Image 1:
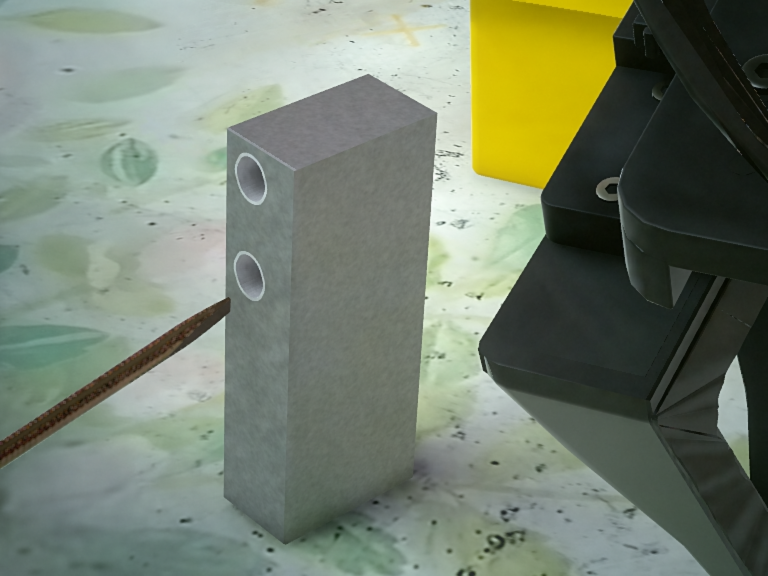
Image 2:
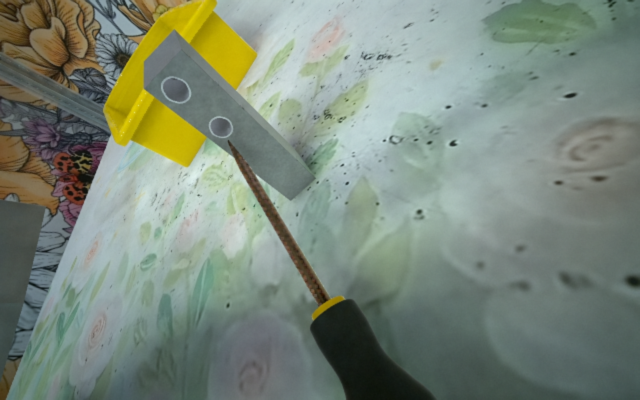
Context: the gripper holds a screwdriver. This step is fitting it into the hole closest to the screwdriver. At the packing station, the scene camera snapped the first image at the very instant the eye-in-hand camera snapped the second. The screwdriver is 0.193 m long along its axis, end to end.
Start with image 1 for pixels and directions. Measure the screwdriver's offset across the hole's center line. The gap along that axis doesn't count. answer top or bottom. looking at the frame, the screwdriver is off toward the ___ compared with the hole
bottom
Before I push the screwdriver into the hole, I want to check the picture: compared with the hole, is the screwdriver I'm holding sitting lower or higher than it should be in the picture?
lower
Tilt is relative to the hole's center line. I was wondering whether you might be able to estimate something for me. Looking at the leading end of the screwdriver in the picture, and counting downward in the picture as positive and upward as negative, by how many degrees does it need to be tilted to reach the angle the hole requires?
+9°
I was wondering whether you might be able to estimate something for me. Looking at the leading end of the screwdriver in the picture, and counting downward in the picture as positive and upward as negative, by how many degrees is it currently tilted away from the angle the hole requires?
-9°
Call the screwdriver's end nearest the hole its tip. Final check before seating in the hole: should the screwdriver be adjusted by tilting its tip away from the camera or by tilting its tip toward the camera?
It should be adjusted by tilting its tip 8° away from the camera.
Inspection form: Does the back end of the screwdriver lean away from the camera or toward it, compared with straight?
The back end leans 8° away from the camera.
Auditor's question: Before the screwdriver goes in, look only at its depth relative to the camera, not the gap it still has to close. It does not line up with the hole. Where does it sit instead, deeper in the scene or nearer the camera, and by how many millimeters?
Deeper in the scene, 7.2 mm
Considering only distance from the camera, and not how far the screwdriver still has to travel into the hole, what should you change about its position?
Move it closer to the camera
